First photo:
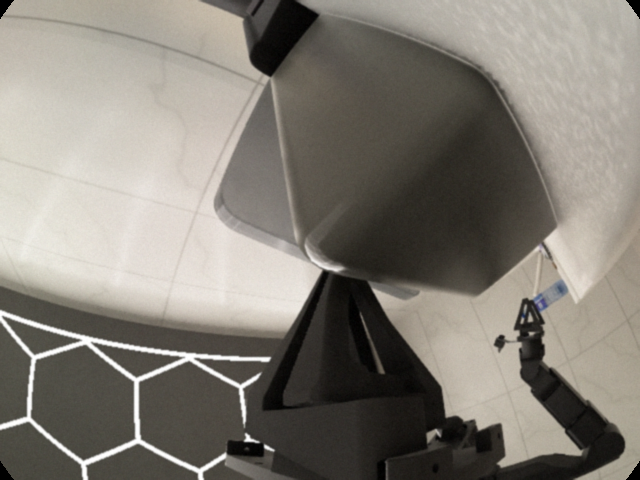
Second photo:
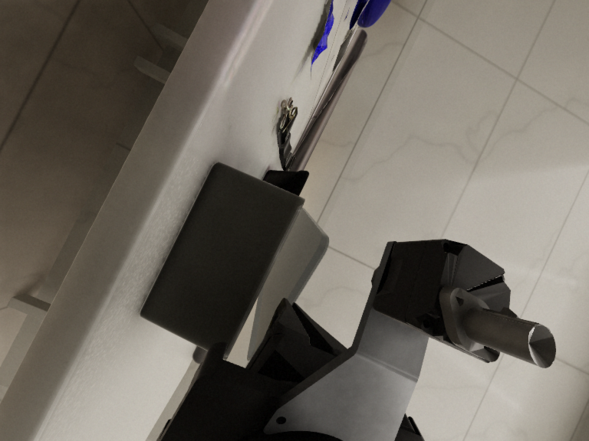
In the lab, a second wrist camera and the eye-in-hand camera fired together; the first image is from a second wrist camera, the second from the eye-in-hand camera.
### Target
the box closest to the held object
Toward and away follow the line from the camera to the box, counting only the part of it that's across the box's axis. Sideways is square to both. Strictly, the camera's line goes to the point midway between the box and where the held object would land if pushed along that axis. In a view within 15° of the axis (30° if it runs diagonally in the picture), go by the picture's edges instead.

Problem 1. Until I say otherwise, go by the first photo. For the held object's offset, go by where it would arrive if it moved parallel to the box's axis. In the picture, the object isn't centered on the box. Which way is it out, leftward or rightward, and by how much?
Leftward, 21 mm
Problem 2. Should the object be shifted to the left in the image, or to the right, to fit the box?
It should be shifted to the right.
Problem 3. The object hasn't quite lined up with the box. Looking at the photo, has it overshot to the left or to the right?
It has overshot to the left.
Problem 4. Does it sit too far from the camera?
Yes.
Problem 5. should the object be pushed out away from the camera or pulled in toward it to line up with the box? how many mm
pulled in toward the camera, 19 mm
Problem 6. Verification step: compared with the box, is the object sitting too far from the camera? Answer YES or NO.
YES
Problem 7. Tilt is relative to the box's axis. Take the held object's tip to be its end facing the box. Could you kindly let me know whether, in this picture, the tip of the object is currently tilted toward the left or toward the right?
The tip is tilted toward the right.
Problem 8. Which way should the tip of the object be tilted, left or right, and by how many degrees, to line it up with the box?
Left, 4.3 degrees
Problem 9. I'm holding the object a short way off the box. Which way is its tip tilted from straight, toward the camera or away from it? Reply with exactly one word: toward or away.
toward
